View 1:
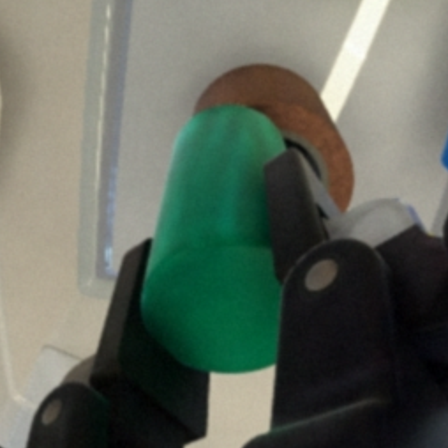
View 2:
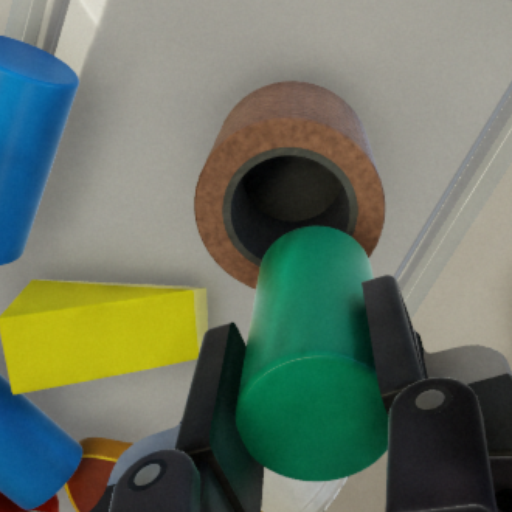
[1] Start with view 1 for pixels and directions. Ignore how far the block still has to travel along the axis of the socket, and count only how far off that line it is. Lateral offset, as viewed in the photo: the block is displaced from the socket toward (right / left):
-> Left
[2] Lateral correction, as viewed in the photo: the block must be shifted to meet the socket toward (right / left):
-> Right
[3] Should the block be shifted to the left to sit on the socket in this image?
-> No
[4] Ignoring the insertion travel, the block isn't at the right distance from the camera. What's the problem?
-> It's too close to the camera.
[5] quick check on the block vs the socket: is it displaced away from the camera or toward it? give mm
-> toward the camera, 13 mm
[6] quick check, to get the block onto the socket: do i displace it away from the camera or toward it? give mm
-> away from the camera, 13 mm
